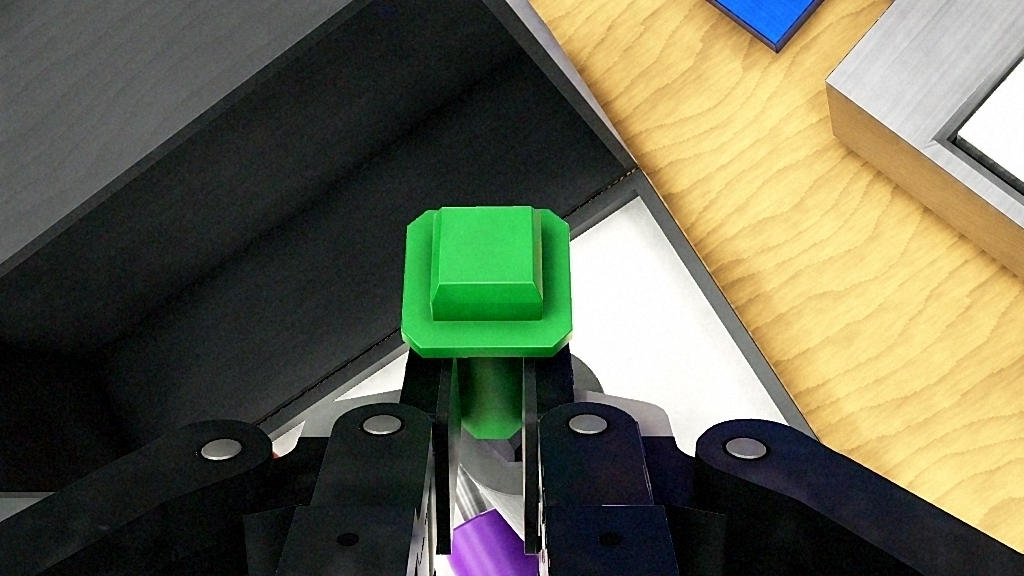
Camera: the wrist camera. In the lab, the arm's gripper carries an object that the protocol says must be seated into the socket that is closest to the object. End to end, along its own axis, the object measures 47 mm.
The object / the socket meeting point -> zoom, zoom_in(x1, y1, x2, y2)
zoom_in(300, 246, 630, 576)
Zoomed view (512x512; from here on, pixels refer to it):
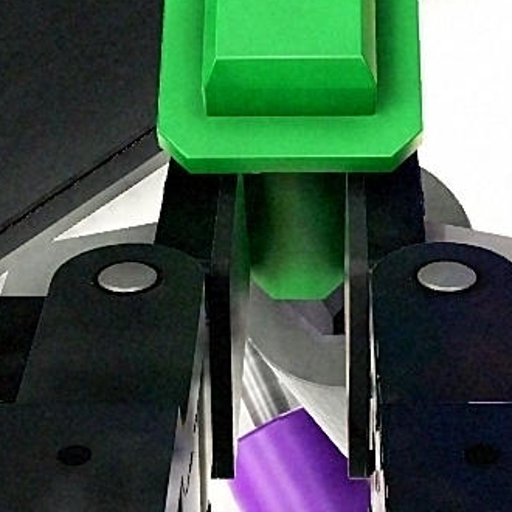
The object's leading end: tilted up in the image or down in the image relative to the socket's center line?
Down
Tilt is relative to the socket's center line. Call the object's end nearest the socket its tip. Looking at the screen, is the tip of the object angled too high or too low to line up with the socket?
Too low
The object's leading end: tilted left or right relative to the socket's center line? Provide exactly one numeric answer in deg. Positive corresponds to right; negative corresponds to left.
-12
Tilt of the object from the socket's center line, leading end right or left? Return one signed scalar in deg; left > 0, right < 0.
12
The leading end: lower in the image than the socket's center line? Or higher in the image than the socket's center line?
Lower
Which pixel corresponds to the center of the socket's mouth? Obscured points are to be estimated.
(351, 265)
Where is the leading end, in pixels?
(299, 245)
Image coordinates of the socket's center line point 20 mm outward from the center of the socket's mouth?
(314, 202)
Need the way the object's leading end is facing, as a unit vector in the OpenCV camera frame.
[0.01, 0.55, 0.84]
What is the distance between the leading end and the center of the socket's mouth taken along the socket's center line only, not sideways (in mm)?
13.3 mm
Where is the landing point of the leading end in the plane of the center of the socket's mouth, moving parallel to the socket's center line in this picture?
(325, 285)
